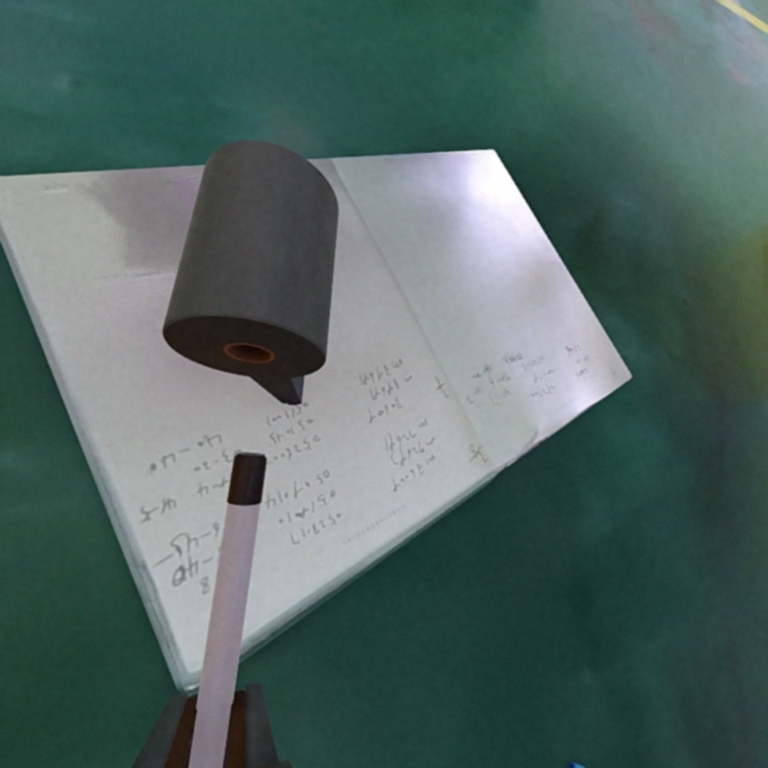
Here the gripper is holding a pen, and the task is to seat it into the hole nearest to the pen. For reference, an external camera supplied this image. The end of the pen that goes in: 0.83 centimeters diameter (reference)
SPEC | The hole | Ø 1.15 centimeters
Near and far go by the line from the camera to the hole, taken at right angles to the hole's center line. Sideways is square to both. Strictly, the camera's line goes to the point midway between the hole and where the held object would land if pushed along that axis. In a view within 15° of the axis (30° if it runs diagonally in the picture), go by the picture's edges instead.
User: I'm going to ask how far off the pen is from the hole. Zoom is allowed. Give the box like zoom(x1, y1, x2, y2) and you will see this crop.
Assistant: zoom(60, 300, 350, 590)
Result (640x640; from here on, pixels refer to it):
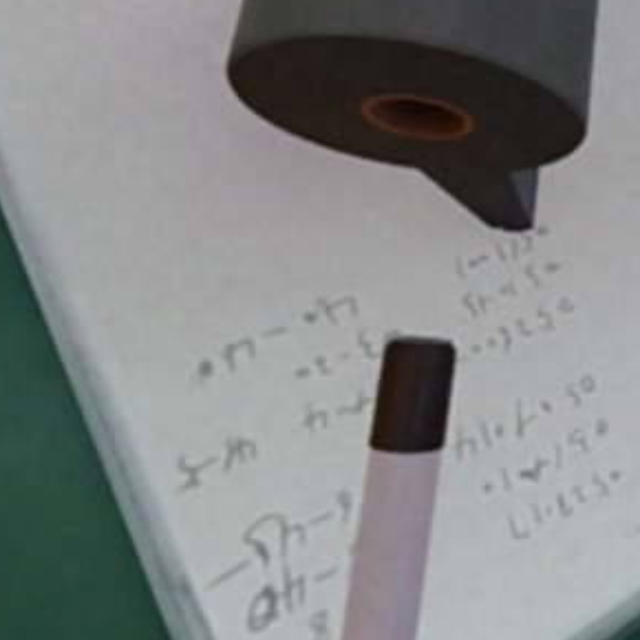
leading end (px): (422, 339)
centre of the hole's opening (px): (418, 118)
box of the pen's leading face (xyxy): [385, 335, 458, 344]
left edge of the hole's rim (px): (369, 110)
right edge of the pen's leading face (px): (458, 342)
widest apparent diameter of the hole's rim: 97 px
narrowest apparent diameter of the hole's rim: 33 px
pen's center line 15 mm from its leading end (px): (403, 471)
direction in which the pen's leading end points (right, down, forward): [0.10, -0.99, 0.11]
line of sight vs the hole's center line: 68°
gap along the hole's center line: 27.9 mm
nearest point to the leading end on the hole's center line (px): (382, 337)
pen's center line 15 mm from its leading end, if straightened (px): (402, 476)
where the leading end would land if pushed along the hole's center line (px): (454, 122)
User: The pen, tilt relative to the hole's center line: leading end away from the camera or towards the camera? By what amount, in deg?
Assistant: 13° towards
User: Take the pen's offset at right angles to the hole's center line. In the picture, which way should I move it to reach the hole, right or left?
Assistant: left
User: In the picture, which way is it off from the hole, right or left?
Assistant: right
